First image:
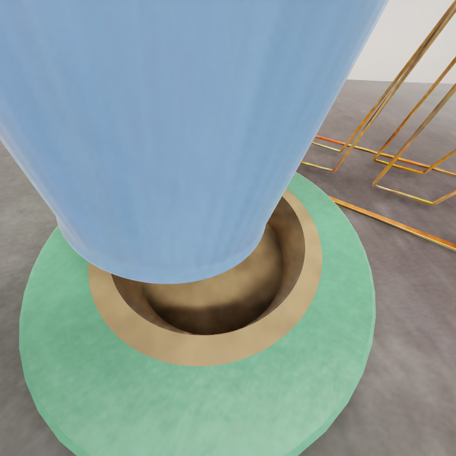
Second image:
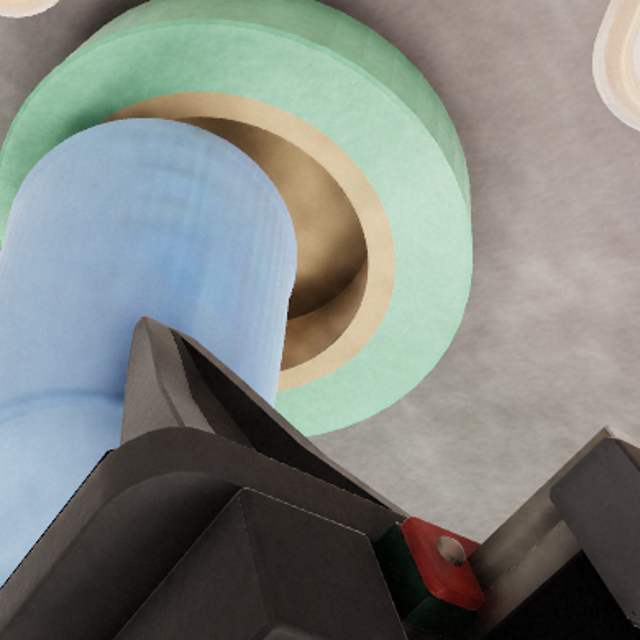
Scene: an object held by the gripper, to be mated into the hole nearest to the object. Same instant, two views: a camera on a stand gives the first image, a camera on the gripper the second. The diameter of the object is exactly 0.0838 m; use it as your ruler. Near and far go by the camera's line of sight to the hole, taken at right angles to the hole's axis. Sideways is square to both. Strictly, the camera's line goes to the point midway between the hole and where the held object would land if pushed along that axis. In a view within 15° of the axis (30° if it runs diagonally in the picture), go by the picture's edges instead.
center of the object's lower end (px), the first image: (182, 192)
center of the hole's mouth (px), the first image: (211, 222)
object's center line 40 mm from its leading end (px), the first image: (185, 74)
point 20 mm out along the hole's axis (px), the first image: (208, 190)
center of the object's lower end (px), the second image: (148, 257)
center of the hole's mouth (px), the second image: (212, 256)
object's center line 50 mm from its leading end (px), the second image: (128, 349)
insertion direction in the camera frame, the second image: [0.31, -0.48, 0.82]
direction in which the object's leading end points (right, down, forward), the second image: [0.12, -0.39, 0.91]
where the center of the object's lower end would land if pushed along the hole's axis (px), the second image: (158, 239)
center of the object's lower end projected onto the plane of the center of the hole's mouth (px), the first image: (186, 207)
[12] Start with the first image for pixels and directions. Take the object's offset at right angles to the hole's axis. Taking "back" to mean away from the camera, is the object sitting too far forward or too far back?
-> too far back
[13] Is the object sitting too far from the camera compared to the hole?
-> Yes
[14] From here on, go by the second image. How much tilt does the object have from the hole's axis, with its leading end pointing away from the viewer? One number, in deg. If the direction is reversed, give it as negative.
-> +11
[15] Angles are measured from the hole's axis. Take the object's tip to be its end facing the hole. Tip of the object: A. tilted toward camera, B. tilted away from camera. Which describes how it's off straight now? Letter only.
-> B
